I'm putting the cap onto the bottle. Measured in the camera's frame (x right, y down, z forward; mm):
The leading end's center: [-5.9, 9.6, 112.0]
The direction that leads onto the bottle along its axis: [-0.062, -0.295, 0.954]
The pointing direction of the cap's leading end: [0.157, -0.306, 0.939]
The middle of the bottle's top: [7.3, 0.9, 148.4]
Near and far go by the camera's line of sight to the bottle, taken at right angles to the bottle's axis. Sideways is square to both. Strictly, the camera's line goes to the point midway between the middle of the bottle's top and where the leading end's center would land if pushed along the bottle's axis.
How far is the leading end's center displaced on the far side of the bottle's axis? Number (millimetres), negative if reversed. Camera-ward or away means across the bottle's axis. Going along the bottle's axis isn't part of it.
-5
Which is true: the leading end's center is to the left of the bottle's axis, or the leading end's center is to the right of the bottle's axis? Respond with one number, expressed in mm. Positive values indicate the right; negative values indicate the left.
-15
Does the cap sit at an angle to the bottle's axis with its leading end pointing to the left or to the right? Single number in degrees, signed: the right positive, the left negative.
12.5
